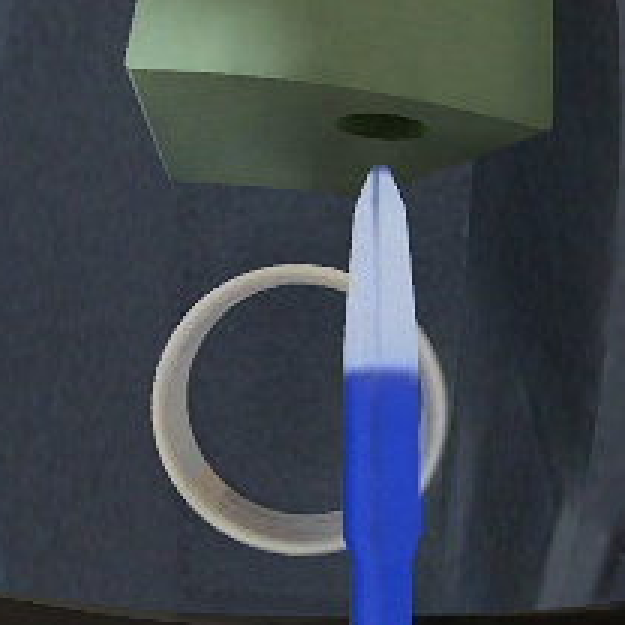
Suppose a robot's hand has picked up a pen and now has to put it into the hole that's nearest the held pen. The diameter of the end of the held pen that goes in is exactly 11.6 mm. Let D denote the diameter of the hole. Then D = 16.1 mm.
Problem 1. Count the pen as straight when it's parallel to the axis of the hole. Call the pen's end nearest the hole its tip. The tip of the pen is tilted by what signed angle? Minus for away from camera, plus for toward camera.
-16.8°

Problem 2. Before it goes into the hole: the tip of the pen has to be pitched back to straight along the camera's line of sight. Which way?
Toward the lens

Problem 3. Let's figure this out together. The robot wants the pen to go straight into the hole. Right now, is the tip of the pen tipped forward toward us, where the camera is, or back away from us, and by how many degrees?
Back away from us, 16.8 degrees.

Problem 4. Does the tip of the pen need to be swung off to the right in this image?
Yes.

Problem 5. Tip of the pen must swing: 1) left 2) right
2

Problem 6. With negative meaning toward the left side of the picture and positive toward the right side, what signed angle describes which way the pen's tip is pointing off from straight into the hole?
-4.3°
